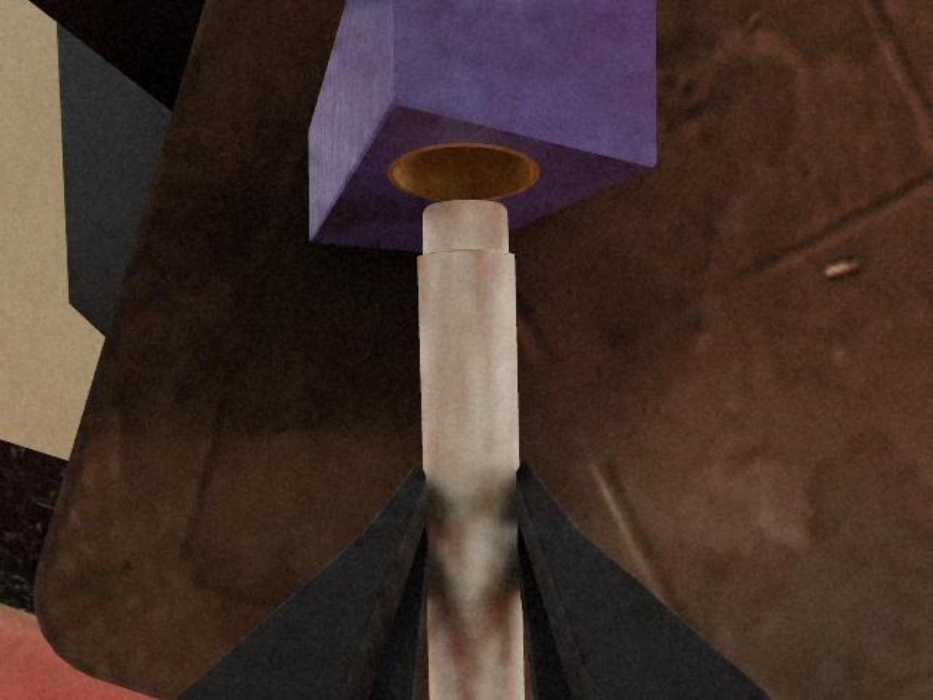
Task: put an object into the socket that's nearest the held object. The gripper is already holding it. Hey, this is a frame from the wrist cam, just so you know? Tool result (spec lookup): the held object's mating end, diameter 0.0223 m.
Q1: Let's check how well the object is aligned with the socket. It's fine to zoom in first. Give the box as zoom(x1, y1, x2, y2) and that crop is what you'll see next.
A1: zoom(250, 0, 830, 580)
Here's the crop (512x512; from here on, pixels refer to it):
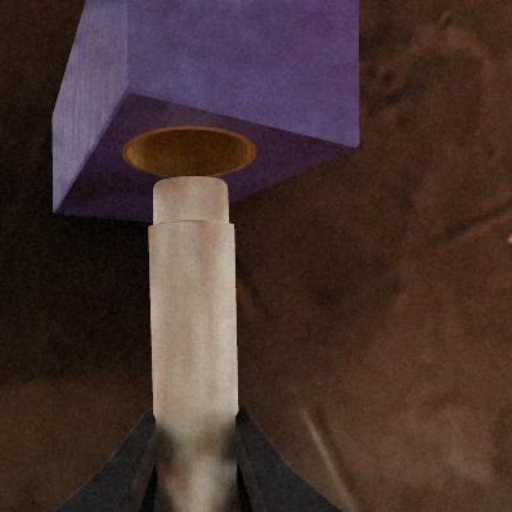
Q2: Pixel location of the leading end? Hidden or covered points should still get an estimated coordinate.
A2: (190, 184)
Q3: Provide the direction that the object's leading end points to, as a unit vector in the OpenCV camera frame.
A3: [-0.02, -0.99, -0.10]
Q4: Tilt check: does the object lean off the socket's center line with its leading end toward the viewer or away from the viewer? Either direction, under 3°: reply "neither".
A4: toward
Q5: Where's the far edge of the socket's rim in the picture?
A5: (189, 176)
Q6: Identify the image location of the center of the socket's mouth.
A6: (189, 156)
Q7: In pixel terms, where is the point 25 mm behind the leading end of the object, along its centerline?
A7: (192, 282)
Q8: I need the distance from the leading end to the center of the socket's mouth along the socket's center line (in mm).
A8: 3.6 mm
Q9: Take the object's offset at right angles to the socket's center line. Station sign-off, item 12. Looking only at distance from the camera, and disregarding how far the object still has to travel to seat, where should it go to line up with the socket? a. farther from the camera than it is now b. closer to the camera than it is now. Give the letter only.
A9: b
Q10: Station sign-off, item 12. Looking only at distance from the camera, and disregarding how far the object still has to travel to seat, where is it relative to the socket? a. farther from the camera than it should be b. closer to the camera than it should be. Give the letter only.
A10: a
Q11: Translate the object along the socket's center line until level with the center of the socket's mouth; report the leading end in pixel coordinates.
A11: (190, 170)
